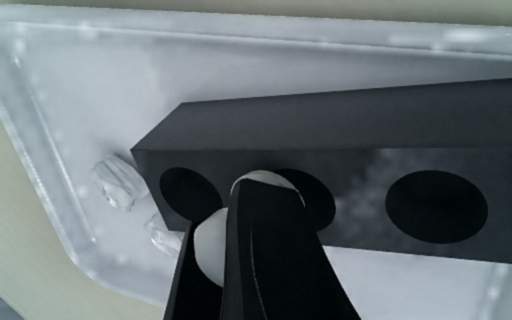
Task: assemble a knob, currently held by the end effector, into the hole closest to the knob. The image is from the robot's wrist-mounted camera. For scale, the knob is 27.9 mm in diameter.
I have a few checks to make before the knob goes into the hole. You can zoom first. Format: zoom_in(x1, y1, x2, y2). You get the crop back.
zoom_in(170, 120, 350, 300)
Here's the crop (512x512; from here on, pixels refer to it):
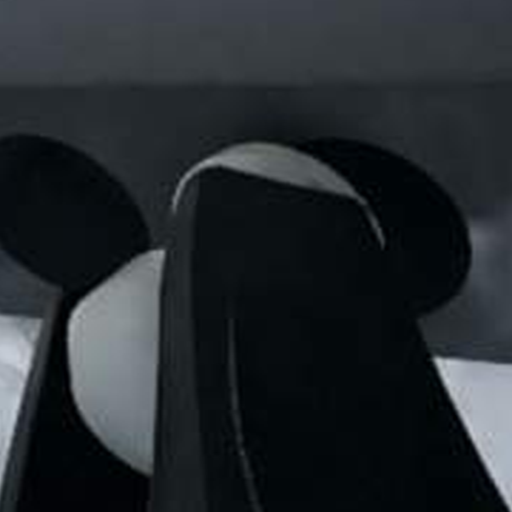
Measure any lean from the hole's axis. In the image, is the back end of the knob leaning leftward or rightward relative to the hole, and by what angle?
Leftward, 6°
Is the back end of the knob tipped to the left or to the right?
left
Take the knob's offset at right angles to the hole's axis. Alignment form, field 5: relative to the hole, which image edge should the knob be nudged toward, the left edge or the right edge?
Right edge
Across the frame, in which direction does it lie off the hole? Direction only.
left
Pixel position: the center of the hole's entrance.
(357, 233)
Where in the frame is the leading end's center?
(287, 233)
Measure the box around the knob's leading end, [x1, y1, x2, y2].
[193, 140, 388, 319]
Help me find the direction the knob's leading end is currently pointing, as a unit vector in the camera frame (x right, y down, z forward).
[0.47, -0.51, 0.72]
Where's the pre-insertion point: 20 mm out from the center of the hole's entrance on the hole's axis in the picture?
(300, 347)
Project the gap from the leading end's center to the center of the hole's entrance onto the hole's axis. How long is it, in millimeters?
4 mm
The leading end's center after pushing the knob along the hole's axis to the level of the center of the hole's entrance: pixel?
(297, 215)
